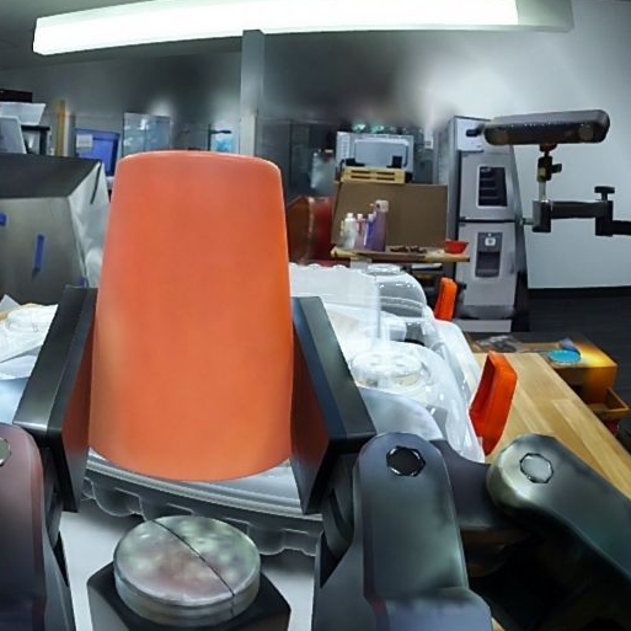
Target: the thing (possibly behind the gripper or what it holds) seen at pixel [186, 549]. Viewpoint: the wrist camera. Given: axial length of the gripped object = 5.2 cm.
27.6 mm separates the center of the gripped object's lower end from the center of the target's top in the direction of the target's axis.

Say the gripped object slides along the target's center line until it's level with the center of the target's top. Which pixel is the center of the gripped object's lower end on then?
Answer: [187, 538]

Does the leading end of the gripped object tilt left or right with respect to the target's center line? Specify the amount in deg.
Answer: 0.0°

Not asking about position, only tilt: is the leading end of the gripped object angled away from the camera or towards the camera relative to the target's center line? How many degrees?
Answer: 6.3° towards

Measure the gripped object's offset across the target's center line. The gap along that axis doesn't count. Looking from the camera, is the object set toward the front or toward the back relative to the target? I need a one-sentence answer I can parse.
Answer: It is set toward the back.

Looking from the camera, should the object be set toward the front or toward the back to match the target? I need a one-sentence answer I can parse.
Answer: It should be set toward the front.

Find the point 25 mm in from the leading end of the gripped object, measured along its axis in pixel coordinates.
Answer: [193, 311]

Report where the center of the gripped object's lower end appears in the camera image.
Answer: [189, 435]

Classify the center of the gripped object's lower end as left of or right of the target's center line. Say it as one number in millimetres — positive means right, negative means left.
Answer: 0

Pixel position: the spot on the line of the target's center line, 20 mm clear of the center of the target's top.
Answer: [188, 477]
